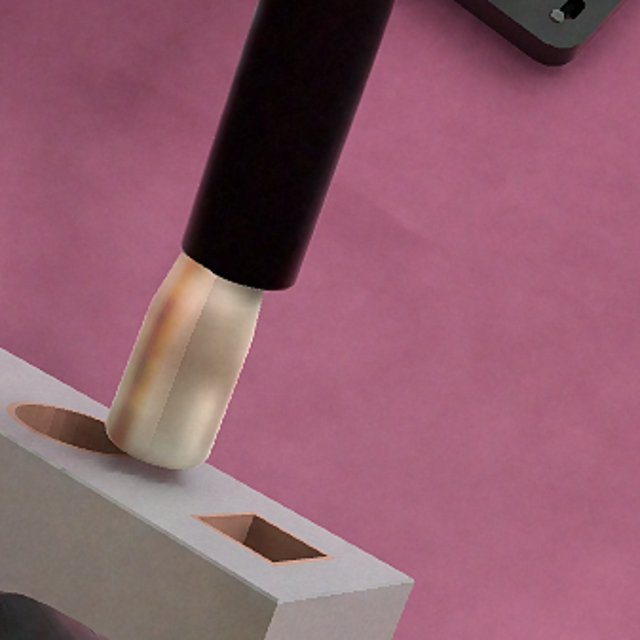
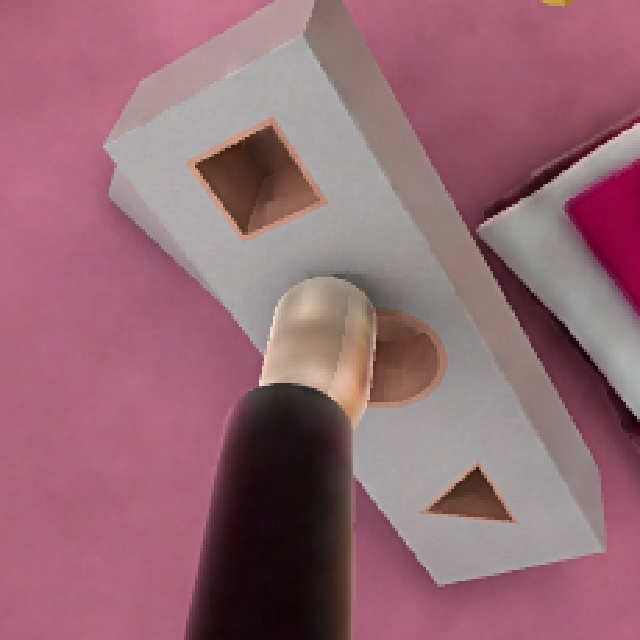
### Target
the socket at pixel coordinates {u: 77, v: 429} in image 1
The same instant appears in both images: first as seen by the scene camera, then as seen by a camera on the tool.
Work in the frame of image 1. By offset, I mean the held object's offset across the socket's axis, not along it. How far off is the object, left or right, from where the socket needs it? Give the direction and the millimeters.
17.0 mm right
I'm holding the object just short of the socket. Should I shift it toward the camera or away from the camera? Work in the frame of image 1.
I should shift it away from the camera.
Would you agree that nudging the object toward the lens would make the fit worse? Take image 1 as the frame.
Yes
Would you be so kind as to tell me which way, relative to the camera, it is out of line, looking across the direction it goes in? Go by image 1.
Toward the camera
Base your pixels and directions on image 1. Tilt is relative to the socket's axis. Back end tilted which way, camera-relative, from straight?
Toward the camera.
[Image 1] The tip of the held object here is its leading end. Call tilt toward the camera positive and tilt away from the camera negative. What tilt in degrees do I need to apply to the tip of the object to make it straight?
+13°
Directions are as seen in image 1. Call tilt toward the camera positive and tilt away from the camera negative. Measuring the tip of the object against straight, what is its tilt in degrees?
-13°
